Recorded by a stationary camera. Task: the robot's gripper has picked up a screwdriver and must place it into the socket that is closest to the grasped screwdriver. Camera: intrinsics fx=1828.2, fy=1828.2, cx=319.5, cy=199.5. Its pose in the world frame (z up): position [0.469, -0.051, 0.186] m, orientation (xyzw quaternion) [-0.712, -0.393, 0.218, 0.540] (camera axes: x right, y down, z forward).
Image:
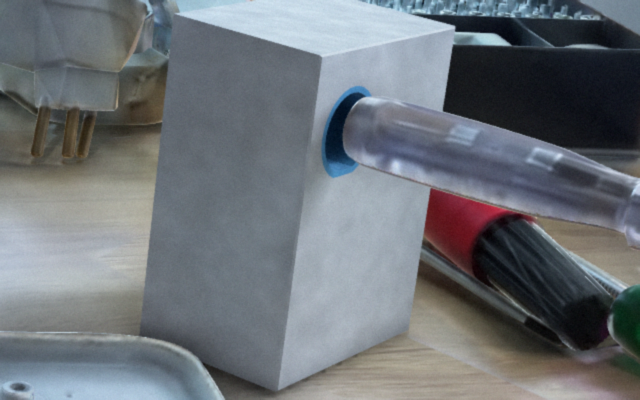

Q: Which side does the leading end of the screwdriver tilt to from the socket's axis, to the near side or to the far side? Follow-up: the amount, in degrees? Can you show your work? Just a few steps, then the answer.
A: If it were straight, the screwdriver would be seen about 60° from end-on
It's seen about 59° from end-on
Its tail end leans 60 - 59 = 1° to the near side, so its leading end points to the far side
Answer: far side, 1 degree
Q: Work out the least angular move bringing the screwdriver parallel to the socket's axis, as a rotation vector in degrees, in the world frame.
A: [0, 1, 1]
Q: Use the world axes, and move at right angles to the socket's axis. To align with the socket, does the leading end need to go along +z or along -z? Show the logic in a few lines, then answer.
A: Move toward the bottom of the picture ≈ 1.9 mm, along [0.11, -0.31, -0.95]
Move to the far side ≈ 3.8 mm, along [-0.31, 0.89, -0.33]
z: 1.9 × -0.95 + 3.8 × -0.33 = -3.1 mm
Answer: -z
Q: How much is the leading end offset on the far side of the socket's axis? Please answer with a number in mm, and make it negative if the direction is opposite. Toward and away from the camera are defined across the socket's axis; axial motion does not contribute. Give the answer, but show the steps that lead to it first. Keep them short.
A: Leading end at (355, 126), socket at (348, 132)
Gap along the axis ≈ 3.5 mm
Pushed straight in, it lands at (343, 122)
Its miss has a component of 8.1 px to the near side
Scale that way ≈ 2.14 px/mm
Offset = 8.1 / 2.14 = 3.8 mm
Answer: -3.8
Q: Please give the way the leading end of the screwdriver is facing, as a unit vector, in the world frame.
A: [-0.95, -0.31, -0.01]
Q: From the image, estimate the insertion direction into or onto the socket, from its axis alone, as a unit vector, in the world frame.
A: [-0.95, -0.32, 0.00]
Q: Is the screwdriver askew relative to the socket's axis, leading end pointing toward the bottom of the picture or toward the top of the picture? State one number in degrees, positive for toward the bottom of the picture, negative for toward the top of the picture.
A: 0
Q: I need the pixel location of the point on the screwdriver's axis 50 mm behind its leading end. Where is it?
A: (544, 182)
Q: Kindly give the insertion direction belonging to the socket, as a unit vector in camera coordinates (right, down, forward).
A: [-0.82, -0.27, 0.50]
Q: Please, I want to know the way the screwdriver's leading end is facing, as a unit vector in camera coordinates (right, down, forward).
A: [-0.81, -0.26, 0.52]
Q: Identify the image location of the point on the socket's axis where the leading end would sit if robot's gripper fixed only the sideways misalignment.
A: (360, 136)
